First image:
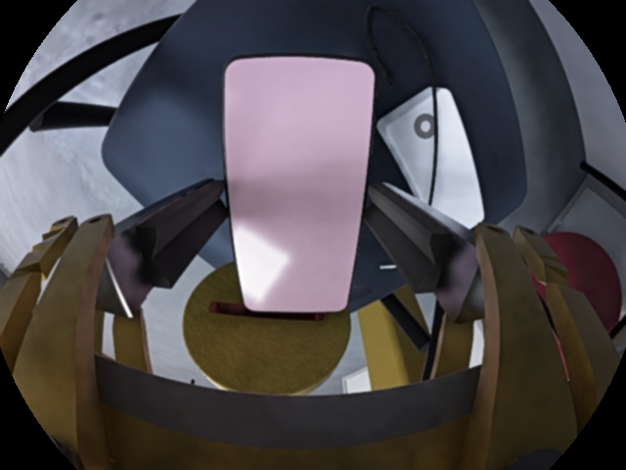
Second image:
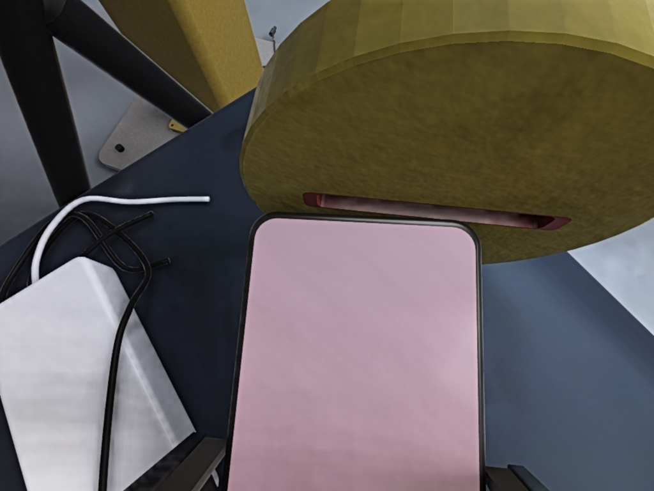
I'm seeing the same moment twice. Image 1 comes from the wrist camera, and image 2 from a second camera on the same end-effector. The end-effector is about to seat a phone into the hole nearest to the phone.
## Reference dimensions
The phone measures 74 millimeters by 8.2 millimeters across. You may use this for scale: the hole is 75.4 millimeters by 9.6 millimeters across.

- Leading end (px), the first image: (295,310)
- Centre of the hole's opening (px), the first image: (265,312)
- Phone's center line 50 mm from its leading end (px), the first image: (295,250)
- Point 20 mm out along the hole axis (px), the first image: (263,295)
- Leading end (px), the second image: (363,217)
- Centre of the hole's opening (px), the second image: (430,211)
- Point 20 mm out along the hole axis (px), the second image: (428,270)
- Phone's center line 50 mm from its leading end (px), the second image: (355,375)
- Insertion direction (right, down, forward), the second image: [0.13, -0.94, 0.32]
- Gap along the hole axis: 4.2 mm
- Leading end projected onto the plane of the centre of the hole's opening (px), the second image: (364,205)
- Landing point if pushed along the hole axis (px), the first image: (295,313)

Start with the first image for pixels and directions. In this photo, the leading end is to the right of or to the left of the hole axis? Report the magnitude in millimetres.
Right, 21.6 mm

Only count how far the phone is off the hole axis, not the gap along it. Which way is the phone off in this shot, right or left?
It's off to the right.

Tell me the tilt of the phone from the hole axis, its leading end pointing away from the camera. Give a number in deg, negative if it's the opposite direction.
-9

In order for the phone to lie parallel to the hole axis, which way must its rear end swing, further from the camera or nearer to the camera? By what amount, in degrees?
Nearer, 9°

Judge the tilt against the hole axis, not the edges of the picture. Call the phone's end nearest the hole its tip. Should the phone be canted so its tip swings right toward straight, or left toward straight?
Left

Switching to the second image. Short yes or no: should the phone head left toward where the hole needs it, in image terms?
No

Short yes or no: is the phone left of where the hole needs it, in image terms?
Yes
